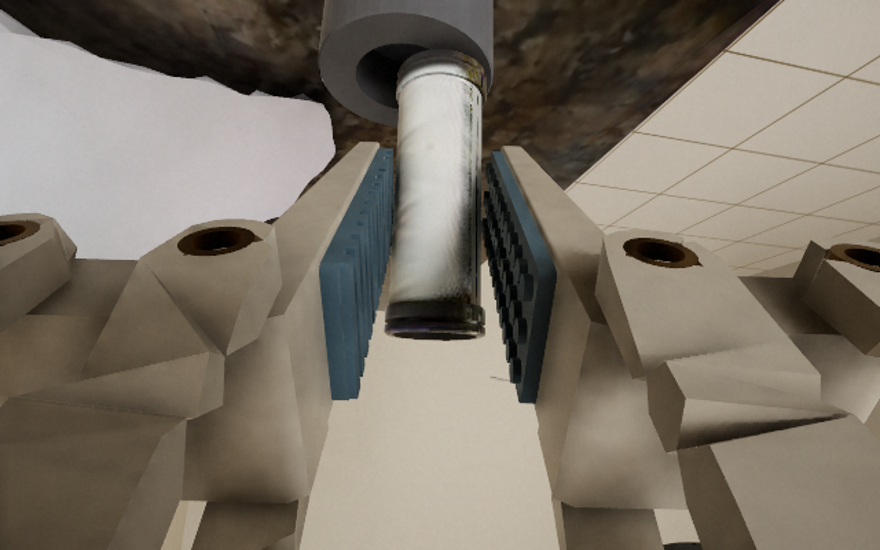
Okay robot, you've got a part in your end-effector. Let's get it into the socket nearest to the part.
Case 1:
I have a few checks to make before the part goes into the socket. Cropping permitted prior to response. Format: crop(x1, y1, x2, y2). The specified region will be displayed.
crop(120, 0, 640, 520)
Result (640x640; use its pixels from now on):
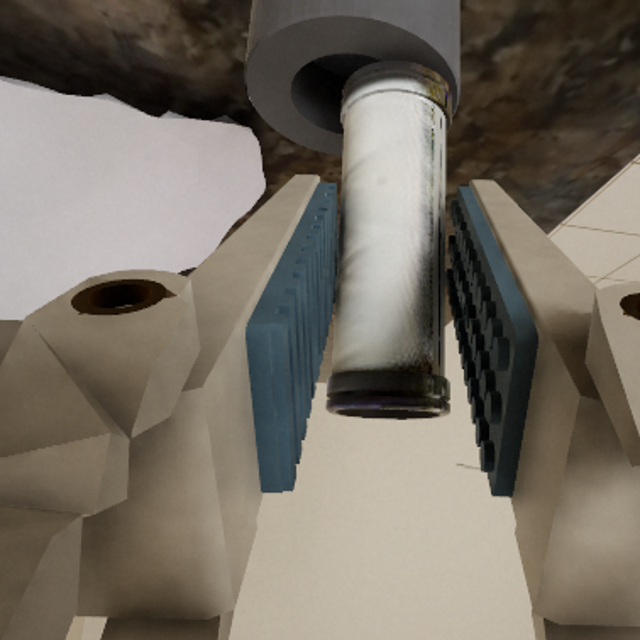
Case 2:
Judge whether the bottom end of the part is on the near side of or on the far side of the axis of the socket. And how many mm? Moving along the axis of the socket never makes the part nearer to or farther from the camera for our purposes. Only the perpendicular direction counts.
Near side, 1.9 mm
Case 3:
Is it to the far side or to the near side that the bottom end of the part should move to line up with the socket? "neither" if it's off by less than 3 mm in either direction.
neither
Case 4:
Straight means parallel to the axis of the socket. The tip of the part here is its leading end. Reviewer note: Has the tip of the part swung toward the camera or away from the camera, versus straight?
The tip has swung 2° toward the camera.
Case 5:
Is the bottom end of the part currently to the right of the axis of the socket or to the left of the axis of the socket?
Right
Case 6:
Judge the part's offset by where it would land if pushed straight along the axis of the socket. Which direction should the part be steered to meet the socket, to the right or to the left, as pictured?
It should be steered to the left.
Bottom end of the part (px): [396, 96]
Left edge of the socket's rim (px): [290, 94]
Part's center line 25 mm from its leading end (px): [393, 221]
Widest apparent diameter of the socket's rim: 125 px
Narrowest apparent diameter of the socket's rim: 81 px
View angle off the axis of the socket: 52°
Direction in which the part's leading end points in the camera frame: [0.02, -0.97, 0.23]
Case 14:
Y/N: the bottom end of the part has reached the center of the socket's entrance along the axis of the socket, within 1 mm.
Yes
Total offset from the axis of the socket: 8.3 mm
